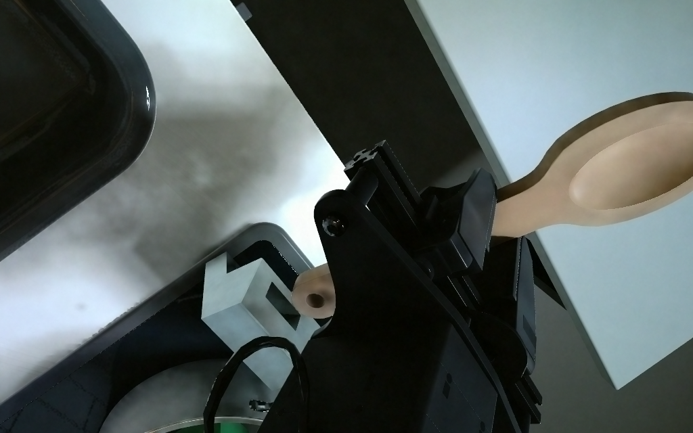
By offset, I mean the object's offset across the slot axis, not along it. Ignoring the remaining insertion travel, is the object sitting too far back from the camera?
Yes.
